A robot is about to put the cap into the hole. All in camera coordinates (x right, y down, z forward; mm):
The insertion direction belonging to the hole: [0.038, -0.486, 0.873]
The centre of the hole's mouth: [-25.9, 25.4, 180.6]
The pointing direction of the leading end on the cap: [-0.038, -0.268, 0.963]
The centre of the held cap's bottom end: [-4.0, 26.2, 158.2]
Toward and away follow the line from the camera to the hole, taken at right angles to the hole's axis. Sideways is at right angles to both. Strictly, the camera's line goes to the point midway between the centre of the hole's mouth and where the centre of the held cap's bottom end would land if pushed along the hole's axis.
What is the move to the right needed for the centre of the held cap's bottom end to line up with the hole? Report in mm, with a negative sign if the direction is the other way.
-20.4
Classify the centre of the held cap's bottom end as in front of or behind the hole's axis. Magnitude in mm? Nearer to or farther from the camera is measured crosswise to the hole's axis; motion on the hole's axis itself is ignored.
in front, 14.3 mm
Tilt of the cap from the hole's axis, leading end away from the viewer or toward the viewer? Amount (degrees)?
away, 14 deg
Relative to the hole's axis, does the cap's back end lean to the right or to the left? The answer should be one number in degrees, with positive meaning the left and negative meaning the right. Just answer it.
-2
